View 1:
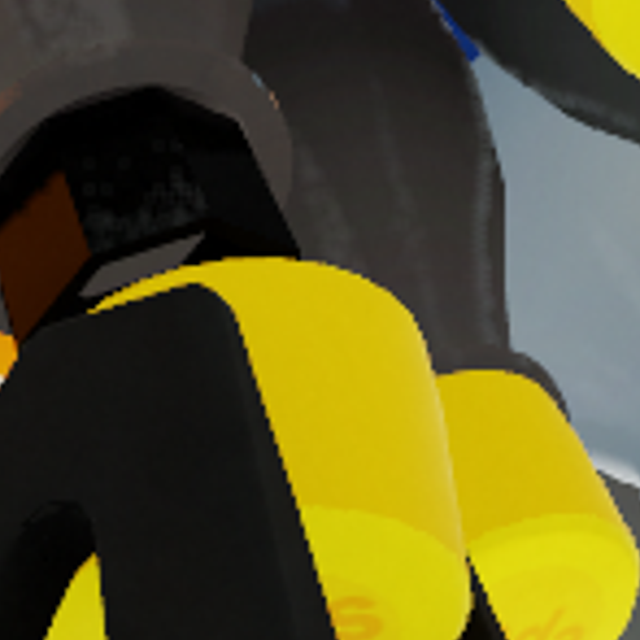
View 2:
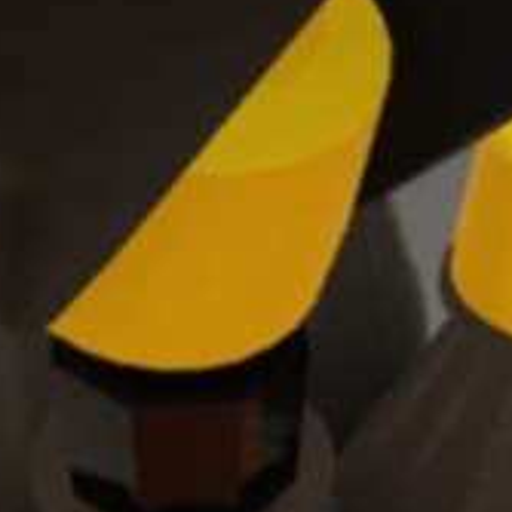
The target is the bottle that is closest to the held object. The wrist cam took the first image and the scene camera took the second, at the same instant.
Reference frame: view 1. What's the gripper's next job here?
Tilt the held object's rear end 14 degrees to the right and 5 degrees toward the viewer, pivoting on its leading end. Move the held object 3.3 mm to the left. Then push it straight on.
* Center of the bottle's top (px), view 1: (169, 339)
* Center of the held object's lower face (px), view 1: (235, 381)
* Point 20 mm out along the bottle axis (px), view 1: (253, 567)
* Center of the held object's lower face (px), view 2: (162, 234)
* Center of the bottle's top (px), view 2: (177, 324)
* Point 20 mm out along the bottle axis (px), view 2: (167, 72)
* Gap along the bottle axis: 6.3 mm
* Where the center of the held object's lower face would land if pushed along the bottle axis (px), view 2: (165, 302)
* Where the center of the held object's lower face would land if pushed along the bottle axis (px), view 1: (209, 316)
